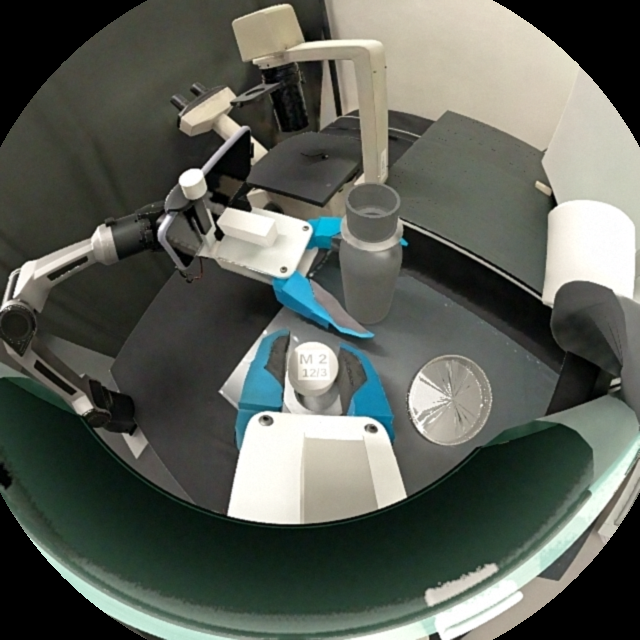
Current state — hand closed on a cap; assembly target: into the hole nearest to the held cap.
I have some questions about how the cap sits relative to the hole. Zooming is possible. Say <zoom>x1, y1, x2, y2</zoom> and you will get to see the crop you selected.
<zoom>270, 320, 390, 440</zoom>
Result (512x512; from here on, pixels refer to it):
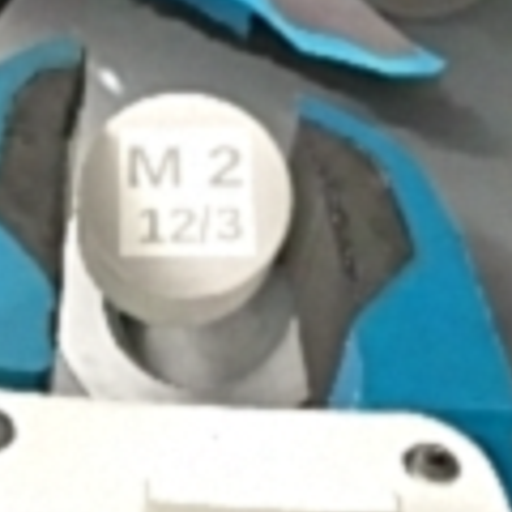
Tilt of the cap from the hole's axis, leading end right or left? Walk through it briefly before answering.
Leading end at (176,228)
20 mm back along its center line: (183,202)
If it were straight, that would be at (158,211)
The difference has a component of 24.7 px right
At about 5.24 px/mm, that's 24.7 / 5.24 = 4.7 mm
Its back end leans asin(4.7 / 20) = 14° that way, so its leading end points left
So: Left
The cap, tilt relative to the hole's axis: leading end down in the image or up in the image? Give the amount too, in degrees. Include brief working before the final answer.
Leading end at (176,228)
20 mm back along its center line: (183,202)
If it were straight, that would be at (158,211)
The difference has a component of 9.2 px up in the image
At about 5.21 px/mm, that's 9.2 / 5.21 = 1.8 mm
Its back end leans asin(1.8 / 20) = 5° that way, so its leading end points down in the image
So: Down, 5 degrees
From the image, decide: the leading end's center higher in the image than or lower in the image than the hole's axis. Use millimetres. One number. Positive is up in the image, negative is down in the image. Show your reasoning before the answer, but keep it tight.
Leading end at (176,228), hole at (197,291)
Gap along the axis ≈ 19.3 mm
Pushed straight in, it lands at (192,241)
Its miss has a component of 49.4 px up in the image
Scale that way ≈ 4.43 px/mm
Offset = 49.4 / 4.43 = 11.2 mm
So: 11.2
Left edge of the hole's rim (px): (101,291)
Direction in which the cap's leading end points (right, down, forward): [-0.09, 0.44, 0.89]
